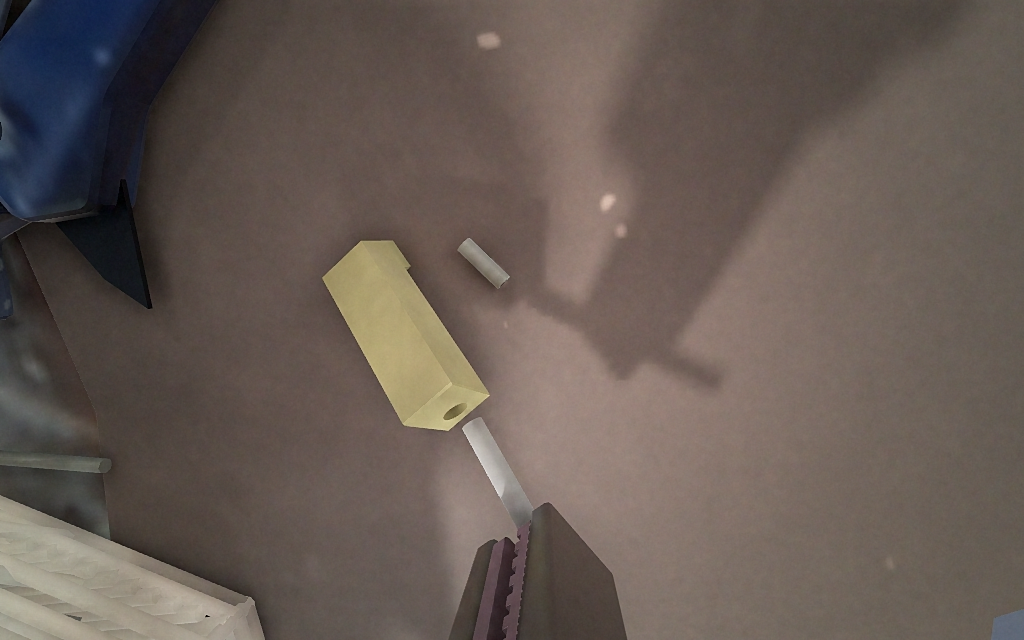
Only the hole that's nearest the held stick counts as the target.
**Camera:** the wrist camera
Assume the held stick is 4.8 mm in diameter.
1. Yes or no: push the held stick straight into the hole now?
No. Tilt the held stick's back end 2.9 degrees to the right and 5.9 degrees nearer to the camera, pivoting on its leading end. Move the held stick 1.6 mm to the left and 4.6 mm nearer to the camera. Then slide it straight in.
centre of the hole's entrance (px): [455, 411]
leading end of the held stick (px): [471, 423]
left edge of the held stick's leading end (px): [462, 429]
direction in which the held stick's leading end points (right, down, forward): [-0.51, -0.78, 0.36]
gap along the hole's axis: 2.5 mm
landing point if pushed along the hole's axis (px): [466, 413]
